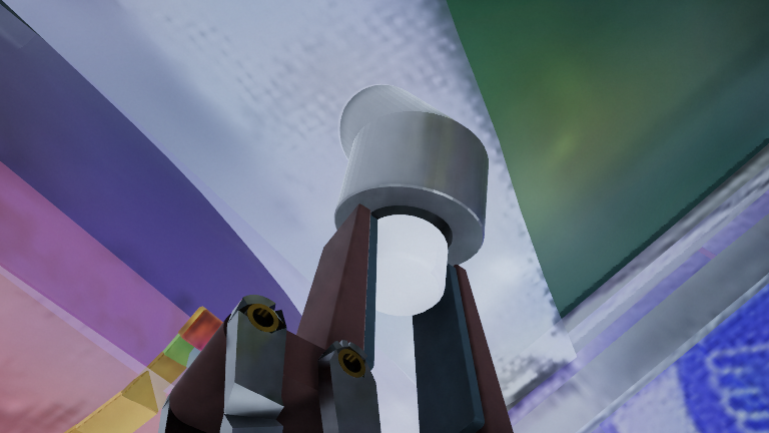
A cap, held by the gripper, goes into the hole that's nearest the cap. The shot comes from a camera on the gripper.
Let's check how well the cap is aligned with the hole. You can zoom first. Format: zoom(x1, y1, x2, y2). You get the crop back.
zoom(300, 150, 470, 320)
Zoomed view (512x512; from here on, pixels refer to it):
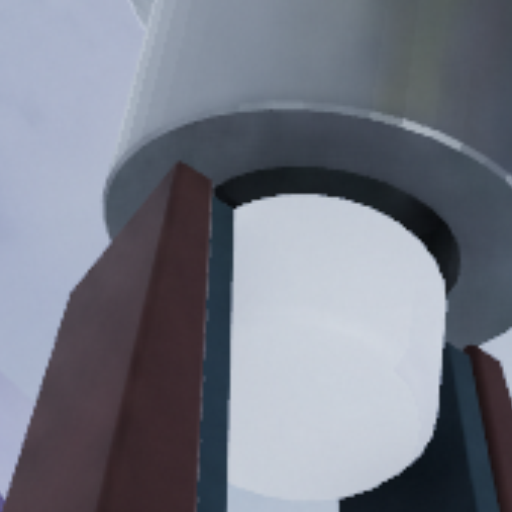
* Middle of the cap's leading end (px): (313, 294)
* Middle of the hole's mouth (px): (324, 250)
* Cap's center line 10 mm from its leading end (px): (303, 362)
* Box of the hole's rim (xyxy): [190, 166, 461, 323]
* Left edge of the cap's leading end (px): (183, 273)
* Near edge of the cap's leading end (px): (329, 195)
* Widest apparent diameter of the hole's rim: 274 px
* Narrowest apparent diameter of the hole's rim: 152 px
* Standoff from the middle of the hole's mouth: 8 mm
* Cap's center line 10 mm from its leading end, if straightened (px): (300, 377)
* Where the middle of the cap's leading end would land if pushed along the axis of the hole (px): (323, 235)
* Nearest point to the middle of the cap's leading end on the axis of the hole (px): (314, 309)
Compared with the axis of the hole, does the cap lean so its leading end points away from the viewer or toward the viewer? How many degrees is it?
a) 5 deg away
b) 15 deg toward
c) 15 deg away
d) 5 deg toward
c
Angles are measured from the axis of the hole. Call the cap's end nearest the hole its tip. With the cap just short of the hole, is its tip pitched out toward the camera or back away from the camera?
Back away from the camera
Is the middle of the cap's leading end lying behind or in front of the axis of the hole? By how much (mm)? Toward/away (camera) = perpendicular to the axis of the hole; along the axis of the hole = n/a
3 mm in front
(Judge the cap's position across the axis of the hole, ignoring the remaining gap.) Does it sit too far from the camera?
No.
